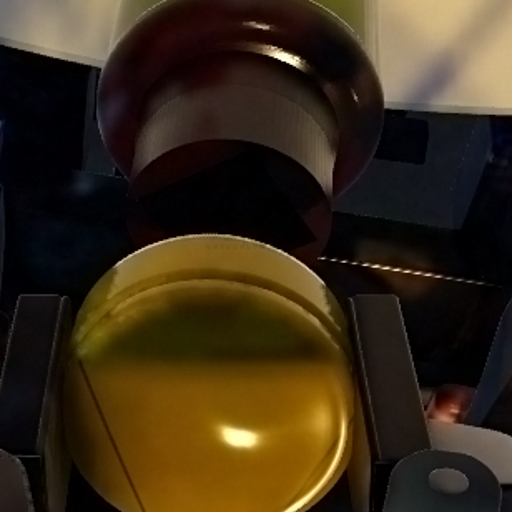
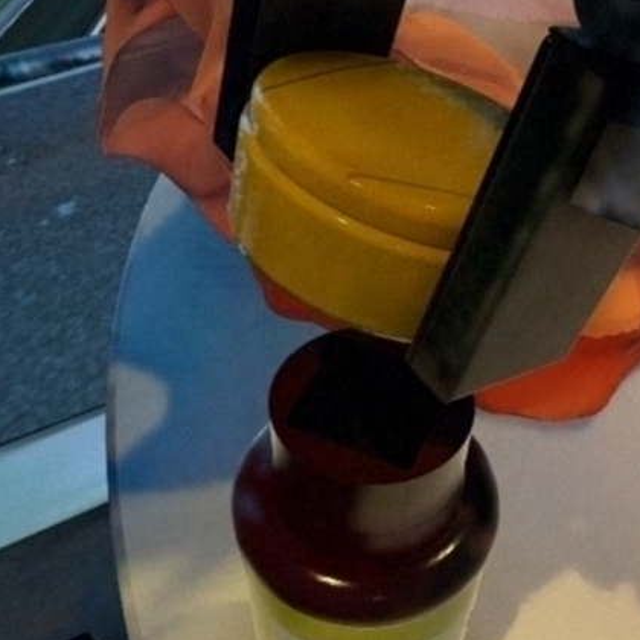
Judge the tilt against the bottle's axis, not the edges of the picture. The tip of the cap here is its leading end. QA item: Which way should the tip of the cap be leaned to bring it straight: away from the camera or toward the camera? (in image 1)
The tip should be leaned 16° toward the camera.
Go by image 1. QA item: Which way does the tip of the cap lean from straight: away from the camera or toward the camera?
The tip leans 16° away from the camera.
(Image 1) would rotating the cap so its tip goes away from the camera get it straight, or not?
no
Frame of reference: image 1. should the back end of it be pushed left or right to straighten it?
left
